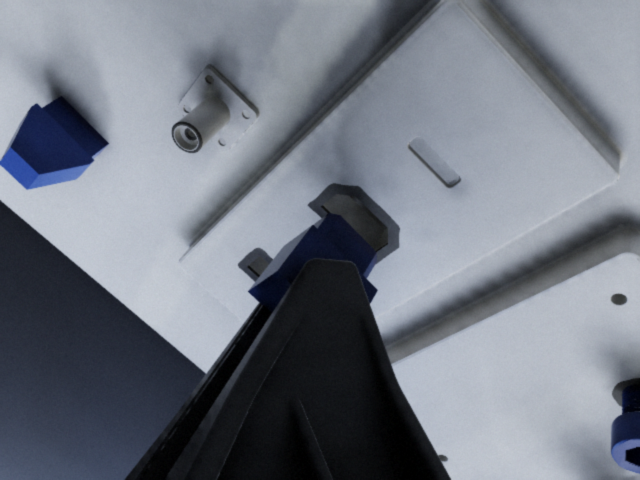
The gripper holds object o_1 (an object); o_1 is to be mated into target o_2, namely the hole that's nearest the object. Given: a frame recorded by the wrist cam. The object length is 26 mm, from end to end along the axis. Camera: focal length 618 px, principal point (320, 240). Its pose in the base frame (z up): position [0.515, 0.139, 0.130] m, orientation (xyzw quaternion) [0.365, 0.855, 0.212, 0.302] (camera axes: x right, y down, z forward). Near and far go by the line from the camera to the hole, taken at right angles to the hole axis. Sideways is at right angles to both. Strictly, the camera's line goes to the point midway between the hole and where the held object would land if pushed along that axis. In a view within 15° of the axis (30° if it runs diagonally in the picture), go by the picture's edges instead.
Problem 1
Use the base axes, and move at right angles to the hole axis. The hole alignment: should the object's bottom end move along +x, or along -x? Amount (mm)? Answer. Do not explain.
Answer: +x, 2 mm

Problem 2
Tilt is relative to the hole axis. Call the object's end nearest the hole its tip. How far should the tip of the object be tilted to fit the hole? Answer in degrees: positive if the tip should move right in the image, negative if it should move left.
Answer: -4°

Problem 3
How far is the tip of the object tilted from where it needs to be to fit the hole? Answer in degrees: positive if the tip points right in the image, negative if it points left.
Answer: +4°

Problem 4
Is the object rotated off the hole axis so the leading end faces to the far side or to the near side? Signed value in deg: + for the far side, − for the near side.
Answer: -4

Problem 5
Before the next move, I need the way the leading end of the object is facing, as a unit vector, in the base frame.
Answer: [-0.08, 0.04, -1.00]

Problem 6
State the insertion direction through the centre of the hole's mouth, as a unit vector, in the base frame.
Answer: [0.00, 0.00, -1.00]

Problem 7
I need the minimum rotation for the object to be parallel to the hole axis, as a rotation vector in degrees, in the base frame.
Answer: [-2, -5, 0]

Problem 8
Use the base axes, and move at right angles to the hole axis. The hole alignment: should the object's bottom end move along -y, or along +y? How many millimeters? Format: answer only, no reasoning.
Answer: 0 mm

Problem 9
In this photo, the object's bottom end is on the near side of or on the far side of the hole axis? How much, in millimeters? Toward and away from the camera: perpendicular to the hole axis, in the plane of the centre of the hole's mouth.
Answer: Near side, 2 mm

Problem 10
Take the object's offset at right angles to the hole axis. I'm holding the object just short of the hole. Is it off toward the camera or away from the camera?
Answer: It's off toward the camera.

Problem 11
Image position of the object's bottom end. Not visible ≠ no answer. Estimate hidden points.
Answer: (348, 240)

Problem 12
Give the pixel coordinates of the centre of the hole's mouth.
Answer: (358, 222)

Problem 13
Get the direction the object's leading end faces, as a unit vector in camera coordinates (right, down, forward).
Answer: [0.43, -0.59, 0.68]

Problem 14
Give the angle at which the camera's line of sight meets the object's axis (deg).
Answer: 46°

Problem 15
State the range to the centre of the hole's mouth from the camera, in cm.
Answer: 15.6 cm

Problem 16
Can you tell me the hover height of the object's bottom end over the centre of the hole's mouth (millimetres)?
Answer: 10 mm

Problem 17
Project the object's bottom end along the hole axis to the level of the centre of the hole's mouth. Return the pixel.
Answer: (360, 218)

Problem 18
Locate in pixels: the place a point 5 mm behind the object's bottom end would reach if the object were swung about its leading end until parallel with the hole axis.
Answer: (341, 253)
